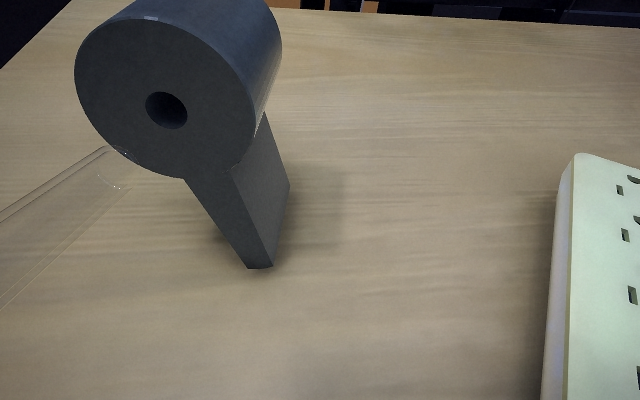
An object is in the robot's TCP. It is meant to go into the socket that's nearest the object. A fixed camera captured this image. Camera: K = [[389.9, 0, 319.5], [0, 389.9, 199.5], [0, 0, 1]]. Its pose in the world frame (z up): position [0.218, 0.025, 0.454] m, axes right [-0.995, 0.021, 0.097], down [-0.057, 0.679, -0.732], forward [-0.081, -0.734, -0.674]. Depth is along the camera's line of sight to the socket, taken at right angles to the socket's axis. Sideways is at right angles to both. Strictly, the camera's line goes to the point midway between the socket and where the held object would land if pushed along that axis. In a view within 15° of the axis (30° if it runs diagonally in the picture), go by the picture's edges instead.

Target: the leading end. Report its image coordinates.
(117, 167)
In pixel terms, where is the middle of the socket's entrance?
(166, 111)
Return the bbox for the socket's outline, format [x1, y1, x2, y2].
[145, 91, 187, 129]
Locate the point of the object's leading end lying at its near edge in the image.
(130, 151)
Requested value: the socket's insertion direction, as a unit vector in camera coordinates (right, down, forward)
[0.08, -0.67, 0.74]
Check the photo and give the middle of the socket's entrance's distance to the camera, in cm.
11.0 cm
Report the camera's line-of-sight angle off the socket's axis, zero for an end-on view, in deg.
38°
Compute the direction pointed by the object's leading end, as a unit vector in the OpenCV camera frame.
[0.06, -0.47, 0.88]
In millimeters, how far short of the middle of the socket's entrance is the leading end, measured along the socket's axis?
28 mm
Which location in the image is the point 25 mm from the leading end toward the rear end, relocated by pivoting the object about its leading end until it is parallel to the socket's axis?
(40, 268)
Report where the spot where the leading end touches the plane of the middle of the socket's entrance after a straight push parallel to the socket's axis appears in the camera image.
(170, 98)
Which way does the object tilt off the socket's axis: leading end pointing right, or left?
Right
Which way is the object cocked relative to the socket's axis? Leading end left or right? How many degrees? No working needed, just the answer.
Right, 9°
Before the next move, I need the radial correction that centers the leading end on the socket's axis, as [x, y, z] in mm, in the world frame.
[1.6, -0.2, -3.8]
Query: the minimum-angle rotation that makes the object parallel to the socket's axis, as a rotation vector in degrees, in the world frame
[-14, 1, 0]
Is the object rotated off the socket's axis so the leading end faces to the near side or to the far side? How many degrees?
Far side, 11°
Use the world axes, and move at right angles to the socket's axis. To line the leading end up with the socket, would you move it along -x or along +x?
+x
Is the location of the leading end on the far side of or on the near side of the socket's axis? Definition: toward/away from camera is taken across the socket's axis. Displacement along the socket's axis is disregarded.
Near side
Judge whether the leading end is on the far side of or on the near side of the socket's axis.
Near side
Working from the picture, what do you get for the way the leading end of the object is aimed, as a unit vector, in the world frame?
[-0.10, -0.96, -0.24]
